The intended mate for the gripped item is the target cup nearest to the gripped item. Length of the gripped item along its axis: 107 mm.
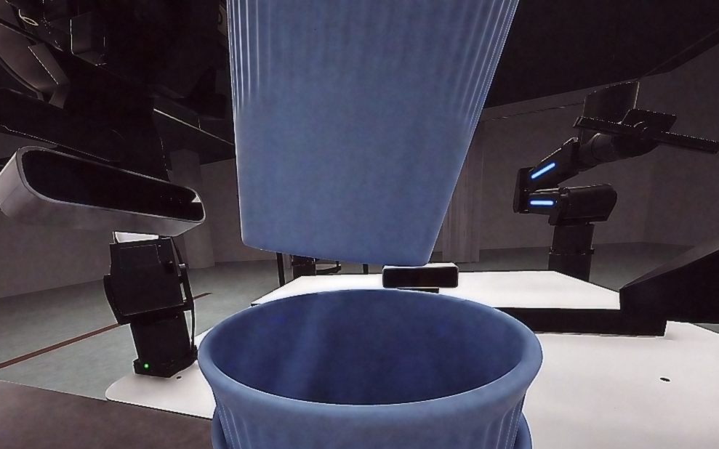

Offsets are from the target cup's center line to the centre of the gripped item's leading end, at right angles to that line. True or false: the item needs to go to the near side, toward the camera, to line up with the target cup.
True
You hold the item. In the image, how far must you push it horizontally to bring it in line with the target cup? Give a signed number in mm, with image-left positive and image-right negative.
-4.7 mm
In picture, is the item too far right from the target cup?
No
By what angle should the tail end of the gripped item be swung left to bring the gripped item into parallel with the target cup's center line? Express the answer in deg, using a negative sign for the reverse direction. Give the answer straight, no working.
11
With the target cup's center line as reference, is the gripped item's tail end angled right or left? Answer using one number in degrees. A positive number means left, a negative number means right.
-11
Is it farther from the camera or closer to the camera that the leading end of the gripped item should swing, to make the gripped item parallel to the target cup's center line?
farther
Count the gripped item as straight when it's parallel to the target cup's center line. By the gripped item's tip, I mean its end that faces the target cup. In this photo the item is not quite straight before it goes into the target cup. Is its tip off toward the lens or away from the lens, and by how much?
Toward the lens, 2°
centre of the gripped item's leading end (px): (332, 253)
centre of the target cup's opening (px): (351, 320)
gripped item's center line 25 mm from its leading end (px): (343, 169)
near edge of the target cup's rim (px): (364, 403)
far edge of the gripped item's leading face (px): (333, 250)
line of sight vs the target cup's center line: 71°
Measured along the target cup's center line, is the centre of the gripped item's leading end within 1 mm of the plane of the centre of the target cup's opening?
no
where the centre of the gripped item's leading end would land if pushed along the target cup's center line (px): (335, 308)
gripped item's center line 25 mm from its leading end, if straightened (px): (327, 169)
